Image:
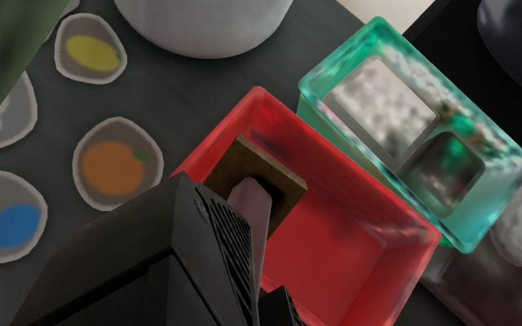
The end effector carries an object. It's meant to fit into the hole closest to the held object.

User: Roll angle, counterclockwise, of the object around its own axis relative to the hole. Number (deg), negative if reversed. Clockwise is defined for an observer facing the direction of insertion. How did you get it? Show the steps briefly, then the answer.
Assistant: Across its leading end, its midline runs from [238, 183] to [263, 210]
Matched to the hole, that would run from [236, 186] to [266, 207]
So it's rolled about 11° clockwise
Answer: -11

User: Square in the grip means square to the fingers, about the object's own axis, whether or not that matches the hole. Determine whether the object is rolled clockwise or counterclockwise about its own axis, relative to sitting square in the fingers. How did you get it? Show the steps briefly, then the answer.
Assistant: Across its leading end, its midline runs from [238, 183] to [263, 210]
Square in the fingers, that would run from [242, 181] to [260, 212]
So it's rolled about 13° counterclockwise
Answer: counterclockwise
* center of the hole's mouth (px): [261, 198]
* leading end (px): [251, 196]
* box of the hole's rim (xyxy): [235, 175, 286, 220]
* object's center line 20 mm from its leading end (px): [247, 209]
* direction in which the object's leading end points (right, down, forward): [0.07, -0.22, 0.97]
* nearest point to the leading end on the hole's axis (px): [260, 198]
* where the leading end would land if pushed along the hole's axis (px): [251, 196]
